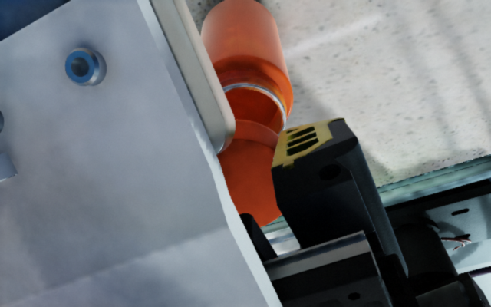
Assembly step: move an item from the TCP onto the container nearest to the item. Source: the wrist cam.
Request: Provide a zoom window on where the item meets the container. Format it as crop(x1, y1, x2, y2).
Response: crop(130, 30, 360, 260)
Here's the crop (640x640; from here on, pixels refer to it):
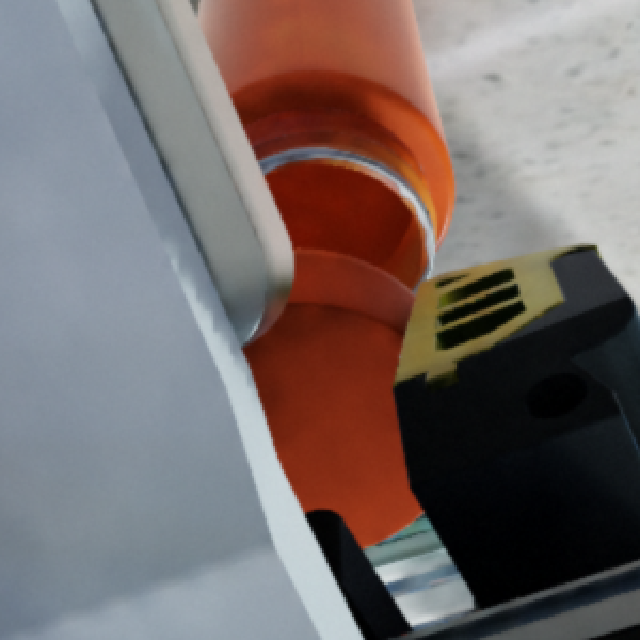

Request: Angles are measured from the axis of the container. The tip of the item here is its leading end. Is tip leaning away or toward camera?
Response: away

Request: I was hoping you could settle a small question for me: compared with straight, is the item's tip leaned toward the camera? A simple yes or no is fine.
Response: No

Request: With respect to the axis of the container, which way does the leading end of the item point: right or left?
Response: right

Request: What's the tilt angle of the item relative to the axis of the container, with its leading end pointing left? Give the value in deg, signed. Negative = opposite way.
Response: -2

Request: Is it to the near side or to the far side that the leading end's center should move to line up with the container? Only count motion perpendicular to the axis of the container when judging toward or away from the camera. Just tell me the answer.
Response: near side

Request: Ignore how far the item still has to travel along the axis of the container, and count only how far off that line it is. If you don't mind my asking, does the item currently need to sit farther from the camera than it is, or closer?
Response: closer
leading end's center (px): (302, 378)
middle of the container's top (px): (316, 257)
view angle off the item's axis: 33°
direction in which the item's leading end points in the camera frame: [0.00, -0.52, 0.85]
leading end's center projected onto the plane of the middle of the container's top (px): (301, 331)
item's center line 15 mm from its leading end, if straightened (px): (303, 439)
